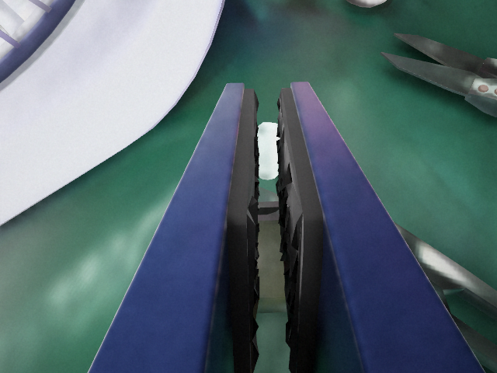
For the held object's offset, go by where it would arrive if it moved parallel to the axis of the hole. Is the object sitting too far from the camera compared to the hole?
Yes
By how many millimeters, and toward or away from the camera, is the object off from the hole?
1.8 mm away from the camera.
